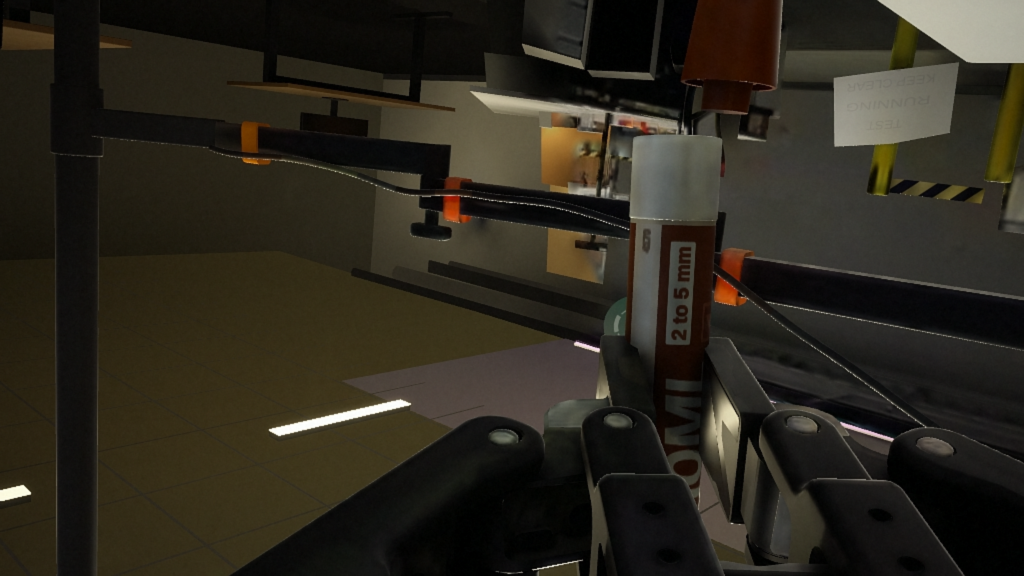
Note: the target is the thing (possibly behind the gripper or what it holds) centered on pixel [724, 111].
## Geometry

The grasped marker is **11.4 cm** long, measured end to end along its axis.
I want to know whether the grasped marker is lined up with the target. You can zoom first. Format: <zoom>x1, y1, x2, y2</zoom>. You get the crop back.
<zoom>590, 60, 820, 290</zoom>
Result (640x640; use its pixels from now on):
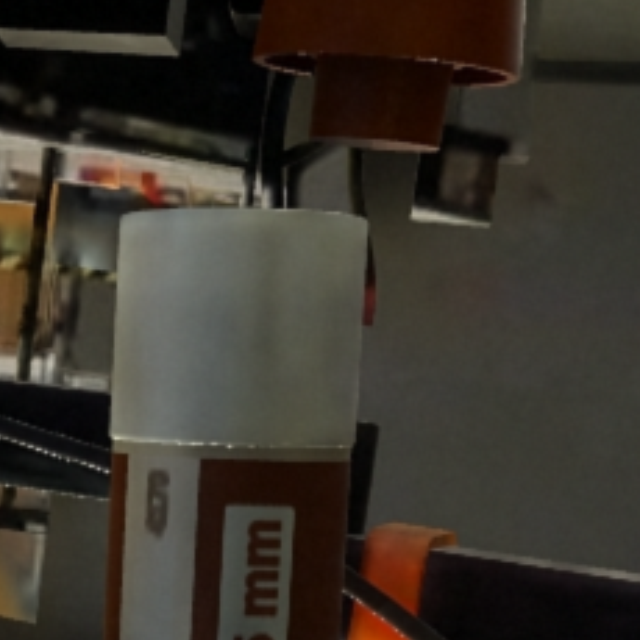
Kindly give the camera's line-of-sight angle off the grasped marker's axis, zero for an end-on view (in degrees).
86°
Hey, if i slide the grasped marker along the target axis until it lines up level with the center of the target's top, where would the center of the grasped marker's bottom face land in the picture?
[253, 134]
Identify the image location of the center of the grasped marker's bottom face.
[243, 216]
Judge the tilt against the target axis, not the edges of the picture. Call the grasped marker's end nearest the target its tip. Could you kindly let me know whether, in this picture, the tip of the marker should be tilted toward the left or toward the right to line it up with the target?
The tip should be tilted toward the right.
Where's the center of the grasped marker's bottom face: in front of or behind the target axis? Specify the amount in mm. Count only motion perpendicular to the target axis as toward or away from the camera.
Hard to tell from this view: somewhere between 3 mm in front and 8 mm behind. I'd look again from closer, or from another side.
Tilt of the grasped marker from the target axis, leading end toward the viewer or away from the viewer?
away
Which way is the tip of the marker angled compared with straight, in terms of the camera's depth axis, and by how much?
Away from the camera, 2°
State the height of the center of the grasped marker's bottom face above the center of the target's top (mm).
6 mm
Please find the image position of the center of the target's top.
[373, 144]
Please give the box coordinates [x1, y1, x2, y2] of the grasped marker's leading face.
[120, 207, 367, 225]
